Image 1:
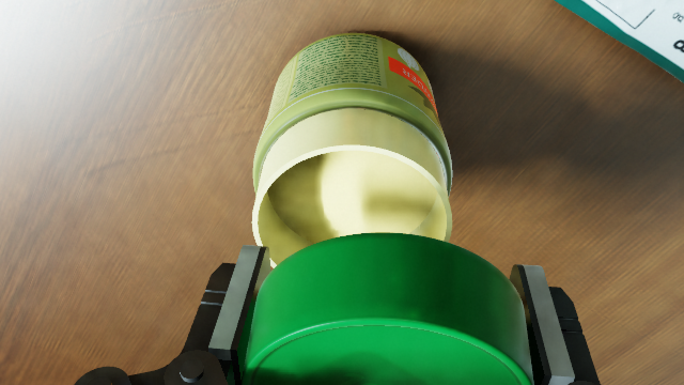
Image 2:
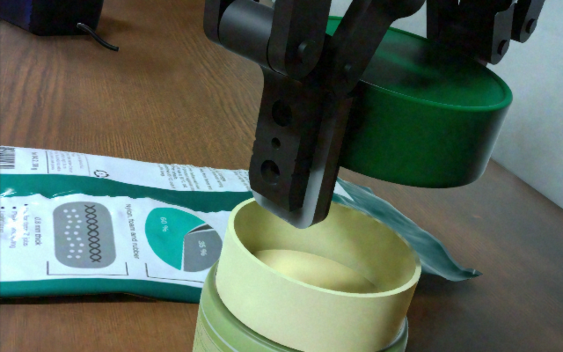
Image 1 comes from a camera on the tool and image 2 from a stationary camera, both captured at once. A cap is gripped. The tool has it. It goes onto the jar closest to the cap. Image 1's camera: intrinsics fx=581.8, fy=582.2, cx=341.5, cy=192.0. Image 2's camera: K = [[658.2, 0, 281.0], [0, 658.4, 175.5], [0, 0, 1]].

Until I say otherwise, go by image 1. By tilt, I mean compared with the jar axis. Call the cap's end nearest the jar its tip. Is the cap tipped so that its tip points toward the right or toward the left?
Its tip points toward the right.
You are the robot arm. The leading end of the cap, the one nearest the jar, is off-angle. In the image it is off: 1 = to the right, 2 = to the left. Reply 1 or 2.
1
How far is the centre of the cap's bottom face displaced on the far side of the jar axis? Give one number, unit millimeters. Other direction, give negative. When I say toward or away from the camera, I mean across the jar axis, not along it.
1
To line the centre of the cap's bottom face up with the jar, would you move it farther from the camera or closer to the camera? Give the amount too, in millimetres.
1 mm closer
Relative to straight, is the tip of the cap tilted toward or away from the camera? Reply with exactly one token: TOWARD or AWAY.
TOWARD
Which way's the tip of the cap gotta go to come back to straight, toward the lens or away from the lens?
Away
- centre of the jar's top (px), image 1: [351, 229]
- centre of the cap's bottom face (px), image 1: [387, 324]
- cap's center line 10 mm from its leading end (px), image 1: [386, 358]
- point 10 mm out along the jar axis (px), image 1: [351, 251]
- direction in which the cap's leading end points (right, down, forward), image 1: [0.08, -0.67, 0.74]
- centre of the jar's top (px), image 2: [325, 239]
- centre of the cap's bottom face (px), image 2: [374, 127]
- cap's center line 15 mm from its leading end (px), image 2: [390, 81]
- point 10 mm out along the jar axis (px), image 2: [333, 211]
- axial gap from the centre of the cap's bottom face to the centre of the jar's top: 37 mm
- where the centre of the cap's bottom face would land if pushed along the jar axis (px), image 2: [343, 233]
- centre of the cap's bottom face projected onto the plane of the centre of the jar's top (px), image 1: [382, 230]
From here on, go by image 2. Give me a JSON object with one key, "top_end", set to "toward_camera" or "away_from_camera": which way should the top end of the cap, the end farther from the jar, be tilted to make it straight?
{"top_end": "away_from_camera"}
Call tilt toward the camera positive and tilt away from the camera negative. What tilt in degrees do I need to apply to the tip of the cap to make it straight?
+5°
